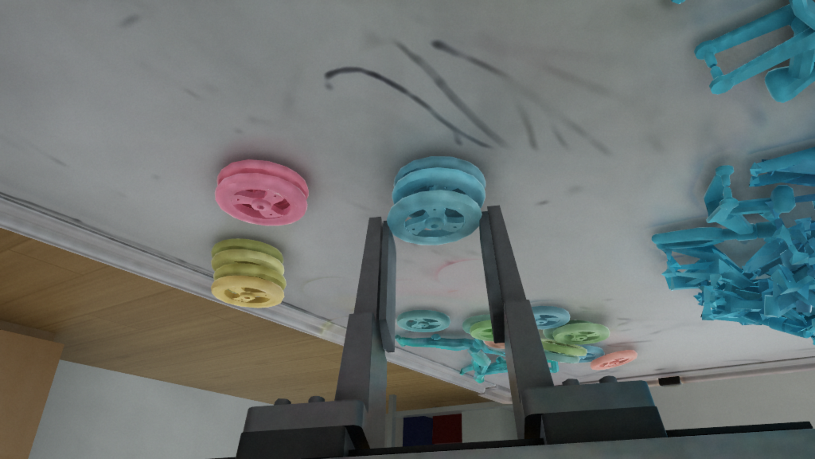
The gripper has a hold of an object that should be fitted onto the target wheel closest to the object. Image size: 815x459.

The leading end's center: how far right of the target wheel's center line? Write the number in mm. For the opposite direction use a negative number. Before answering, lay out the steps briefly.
Leading end at (433, 212), target wheel at (438, 203)
Gap along the axis ≈ 3.1 mm
Pushed straight on, it lands at (433, 204)
Its miss has a component of 4.5 px left
Scale that way ≈ 3.05 px/mm
Offset = 4.5 / 3.05 = 1.5 mm
Answer: -1.5
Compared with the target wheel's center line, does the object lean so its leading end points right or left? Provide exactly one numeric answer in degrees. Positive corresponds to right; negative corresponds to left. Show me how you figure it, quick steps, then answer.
Leading end at (433, 212)
10 mm back along its center line: (435, 239)
If it were straight, that would be at (433, 240)
The difference has a component of 2.1 px right
At about 3.15 px/mm, that's 2.1 / 3.15 = 0.7 mm
Its tail end leans asin(0.7 / 10) = 4° that way, so its leading end points left
Answer: -4
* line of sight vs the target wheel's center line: 60°
